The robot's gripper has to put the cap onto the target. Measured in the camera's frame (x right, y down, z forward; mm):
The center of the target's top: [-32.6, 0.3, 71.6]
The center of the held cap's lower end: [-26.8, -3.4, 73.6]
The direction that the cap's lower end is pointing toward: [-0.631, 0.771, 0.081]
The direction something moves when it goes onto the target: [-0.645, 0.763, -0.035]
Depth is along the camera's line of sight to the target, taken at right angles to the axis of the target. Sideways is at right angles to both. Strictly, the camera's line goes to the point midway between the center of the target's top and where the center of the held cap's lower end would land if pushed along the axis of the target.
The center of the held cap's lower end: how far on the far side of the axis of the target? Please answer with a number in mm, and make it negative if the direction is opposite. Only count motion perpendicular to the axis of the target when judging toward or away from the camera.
1.1
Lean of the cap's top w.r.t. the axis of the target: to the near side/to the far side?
Near side
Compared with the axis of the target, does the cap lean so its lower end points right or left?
Right
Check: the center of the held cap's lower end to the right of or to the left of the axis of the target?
Right
